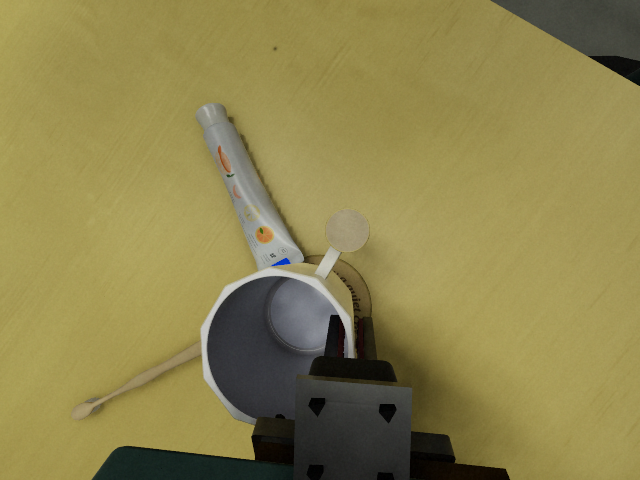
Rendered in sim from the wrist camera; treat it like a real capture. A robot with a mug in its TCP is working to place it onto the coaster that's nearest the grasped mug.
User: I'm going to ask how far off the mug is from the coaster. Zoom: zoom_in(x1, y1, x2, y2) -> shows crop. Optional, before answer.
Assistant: zoom_in(180, 180, 410, 410)
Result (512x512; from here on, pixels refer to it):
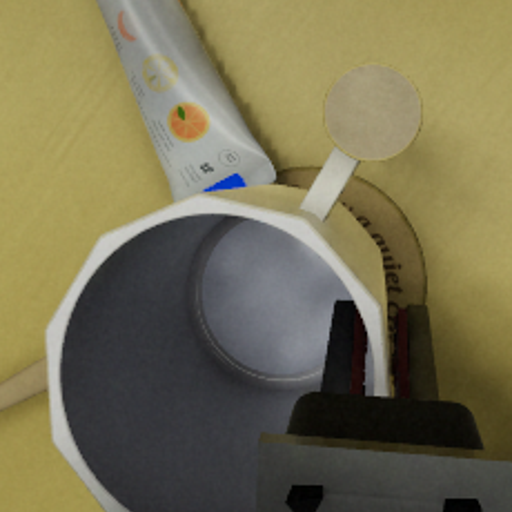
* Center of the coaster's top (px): (310, 281)
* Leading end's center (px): (282, 290)
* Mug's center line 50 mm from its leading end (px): (257, 319)
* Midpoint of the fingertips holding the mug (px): (380, 330)
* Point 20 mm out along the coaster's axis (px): (304, 290)
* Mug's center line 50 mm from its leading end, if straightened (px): (255, 322)
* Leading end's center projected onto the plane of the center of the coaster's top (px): (291, 278)

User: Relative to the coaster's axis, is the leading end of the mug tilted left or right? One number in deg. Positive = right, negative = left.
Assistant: -1

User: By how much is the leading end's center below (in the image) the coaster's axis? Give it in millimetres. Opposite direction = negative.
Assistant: -0.9
